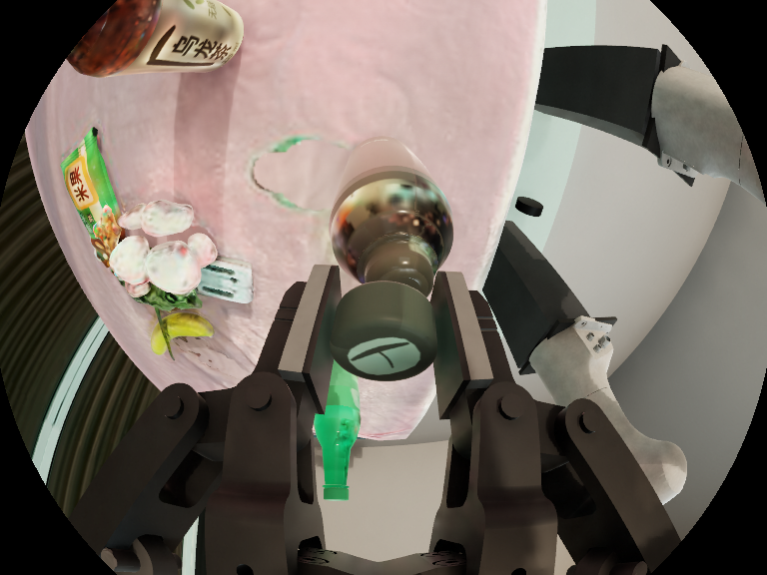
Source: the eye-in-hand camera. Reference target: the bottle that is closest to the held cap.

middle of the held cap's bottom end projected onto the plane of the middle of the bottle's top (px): [382, 281]
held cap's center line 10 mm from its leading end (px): [385, 342]
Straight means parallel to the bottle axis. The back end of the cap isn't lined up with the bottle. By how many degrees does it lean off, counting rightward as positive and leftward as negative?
-5.1°
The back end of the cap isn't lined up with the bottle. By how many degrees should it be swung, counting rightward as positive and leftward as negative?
+5.1°
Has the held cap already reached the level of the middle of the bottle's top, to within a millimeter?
no
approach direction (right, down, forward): [-0.07, -0.65, 0.76]
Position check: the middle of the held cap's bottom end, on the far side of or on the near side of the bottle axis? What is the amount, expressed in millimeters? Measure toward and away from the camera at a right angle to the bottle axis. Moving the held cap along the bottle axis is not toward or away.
6.4 mm to the near side
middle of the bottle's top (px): [401, 292]
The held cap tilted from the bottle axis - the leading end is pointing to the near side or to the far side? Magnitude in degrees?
0.2° to the near side
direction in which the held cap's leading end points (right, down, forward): [0.02, -0.66, 0.75]
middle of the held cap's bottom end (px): [385, 315]
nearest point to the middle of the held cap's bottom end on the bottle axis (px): [407, 326]
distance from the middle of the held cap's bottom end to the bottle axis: 8.9 mm
